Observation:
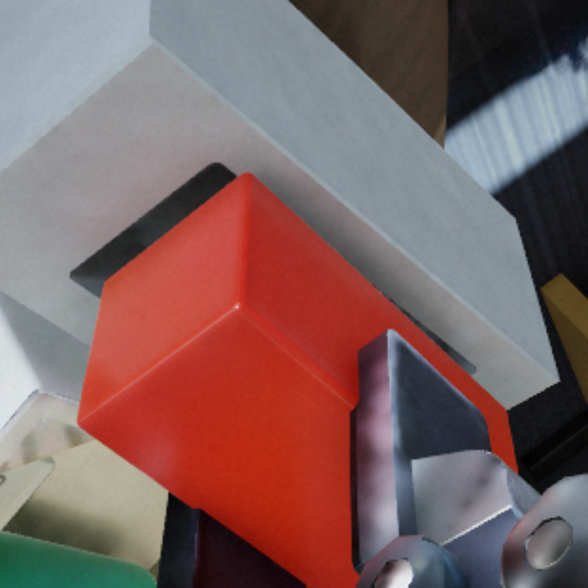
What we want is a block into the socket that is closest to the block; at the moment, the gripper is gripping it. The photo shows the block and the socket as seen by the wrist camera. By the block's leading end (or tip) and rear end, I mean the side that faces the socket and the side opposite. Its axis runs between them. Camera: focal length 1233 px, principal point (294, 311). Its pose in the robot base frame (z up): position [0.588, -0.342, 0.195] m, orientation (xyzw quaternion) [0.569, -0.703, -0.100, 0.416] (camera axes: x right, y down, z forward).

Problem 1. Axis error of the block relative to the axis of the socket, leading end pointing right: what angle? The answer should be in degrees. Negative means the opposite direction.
+3
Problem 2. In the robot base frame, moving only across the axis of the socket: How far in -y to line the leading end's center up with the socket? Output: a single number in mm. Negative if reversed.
-4
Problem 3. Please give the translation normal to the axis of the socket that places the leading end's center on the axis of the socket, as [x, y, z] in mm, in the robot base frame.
[-0.7, 3.8, -1.7]
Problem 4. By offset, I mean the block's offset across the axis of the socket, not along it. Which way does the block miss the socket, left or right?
right
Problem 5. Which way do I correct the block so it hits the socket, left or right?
left
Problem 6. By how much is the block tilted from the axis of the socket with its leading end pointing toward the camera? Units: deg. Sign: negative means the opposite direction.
-8
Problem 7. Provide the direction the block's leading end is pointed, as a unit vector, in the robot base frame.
[-0.10, -0.46, -0.88]
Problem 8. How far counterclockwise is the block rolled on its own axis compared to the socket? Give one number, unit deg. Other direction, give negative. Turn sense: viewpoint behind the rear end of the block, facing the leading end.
0
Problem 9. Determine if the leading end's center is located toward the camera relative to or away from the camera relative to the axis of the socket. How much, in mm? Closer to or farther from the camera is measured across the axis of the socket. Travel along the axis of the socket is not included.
0 mm
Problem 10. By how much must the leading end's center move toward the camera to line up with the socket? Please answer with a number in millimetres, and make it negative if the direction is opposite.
0
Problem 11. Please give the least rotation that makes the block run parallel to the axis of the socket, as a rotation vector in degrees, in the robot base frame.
[3, -7, 3]
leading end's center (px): (313, 346)
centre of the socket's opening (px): (284, 325)
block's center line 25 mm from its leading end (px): (317, 466)
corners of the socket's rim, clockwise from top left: (64, 275), (216, 159), (480, 370), (336, 454)
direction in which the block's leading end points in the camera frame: [-0.01, -0.62, 0.78]
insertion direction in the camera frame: [-0.06, -0.72, 0.69]
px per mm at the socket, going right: 6.5
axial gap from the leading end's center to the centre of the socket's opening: 5 mm
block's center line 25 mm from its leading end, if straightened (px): (326, 482)
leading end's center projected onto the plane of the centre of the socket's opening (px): (311, 321)
